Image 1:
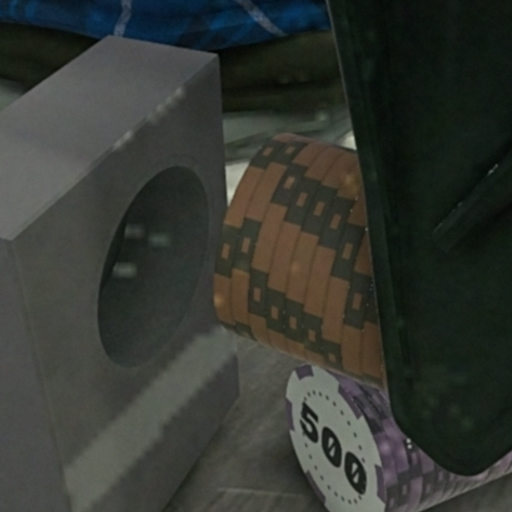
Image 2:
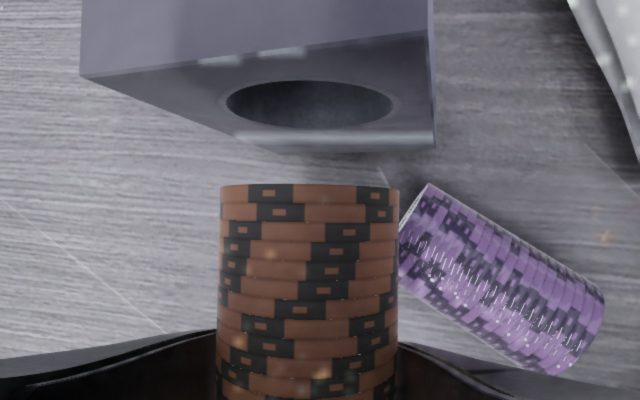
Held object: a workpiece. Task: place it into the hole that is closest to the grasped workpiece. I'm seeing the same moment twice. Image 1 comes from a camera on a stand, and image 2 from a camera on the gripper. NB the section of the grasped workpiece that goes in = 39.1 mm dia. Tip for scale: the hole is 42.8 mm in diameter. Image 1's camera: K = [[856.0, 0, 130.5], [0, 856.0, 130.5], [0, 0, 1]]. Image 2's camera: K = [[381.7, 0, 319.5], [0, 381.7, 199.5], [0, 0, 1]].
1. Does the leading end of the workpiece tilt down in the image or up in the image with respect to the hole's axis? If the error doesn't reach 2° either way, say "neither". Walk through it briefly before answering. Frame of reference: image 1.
Leading end at (263, 233)
10 mm back along its center line: (312, 248)
If it were straight, that would be at (313, 247)
The difference has a component of 0.9 px down in the image
At about 5.46 px/mm, that's 0.9 / 5.46 = 0.2 mm
Its tail end leans asin(0.2 / 10) = 1° that way, so its leading end points up in the image
Final answer: neither
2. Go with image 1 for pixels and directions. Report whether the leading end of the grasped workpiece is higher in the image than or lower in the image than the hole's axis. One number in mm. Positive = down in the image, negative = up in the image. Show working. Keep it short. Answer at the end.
Leading end at (263, 233), hole at (158, 266)
Gap along the axis ≈ 22.0 mm
Pushed straight in, it lands at (164, 204)
Its miss has a component of 61.3 px up in the image
Scale that way ≈ 4.91 px/mm
Offset = 61.3 / 4.91 = 12.5 mm
Final answer: -12.5
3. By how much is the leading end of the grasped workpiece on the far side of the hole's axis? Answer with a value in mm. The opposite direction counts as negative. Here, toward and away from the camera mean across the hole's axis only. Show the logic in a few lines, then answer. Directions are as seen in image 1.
Image 1: leading end at (263, 233), hole at (158, 266)
Image 2: leading end at (310, 189), hole at (310, 109)
Let g be the gap along the axis, d the offset away from image 1's camera, and s the offset downward in image 1
s ≈ -12.5 mm
In image 1 it looks 17.0 mm out along the axis: 0.89 g + 0.46 d + 0.02 s = 17.0
In image 2 it looks 0.3 mm across the axis (right is positive): 0.91 d - 0.41 s = 0.3
Solving: g = 22.1 mm, d = -5.3 mm
Final answer: -5.3
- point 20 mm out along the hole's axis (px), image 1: (245, 295)
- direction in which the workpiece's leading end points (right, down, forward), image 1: [-0.82, -0.22, 0.52]
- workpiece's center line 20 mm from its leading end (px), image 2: (308, 279)
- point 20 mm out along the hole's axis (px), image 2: (309, 185)
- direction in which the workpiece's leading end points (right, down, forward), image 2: [0.02, -1.00, 0.03]
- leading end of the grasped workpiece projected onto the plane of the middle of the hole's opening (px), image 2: (311, 92)
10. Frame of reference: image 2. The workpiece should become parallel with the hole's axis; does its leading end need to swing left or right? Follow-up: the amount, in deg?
0°
